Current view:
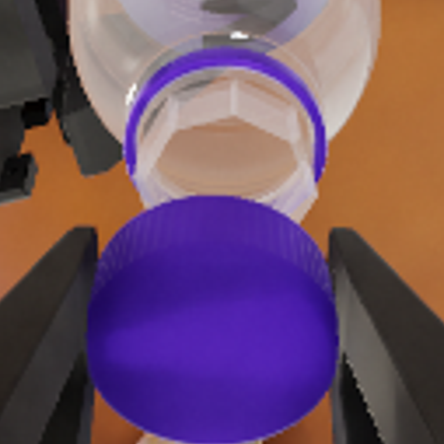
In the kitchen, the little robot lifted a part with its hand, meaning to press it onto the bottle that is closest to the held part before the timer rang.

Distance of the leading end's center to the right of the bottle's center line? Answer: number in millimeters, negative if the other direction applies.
-1.7
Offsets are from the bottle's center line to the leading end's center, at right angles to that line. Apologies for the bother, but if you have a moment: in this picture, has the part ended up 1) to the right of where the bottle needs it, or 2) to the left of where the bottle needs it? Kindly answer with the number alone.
2
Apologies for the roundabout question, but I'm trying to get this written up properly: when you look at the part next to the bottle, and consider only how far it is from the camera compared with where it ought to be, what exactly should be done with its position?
Move it closer to the camera
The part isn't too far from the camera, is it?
Yes, it is.
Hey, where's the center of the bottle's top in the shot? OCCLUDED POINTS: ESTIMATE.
[226, 188]
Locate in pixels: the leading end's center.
[212, 291]
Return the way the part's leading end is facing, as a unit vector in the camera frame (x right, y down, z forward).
[0.02, -0.42, 0.91]
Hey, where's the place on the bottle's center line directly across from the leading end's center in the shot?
[226, 237]
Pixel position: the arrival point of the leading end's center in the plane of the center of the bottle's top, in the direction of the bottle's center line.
[212, 238]
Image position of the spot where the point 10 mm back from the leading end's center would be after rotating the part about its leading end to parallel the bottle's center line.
[211, 348]
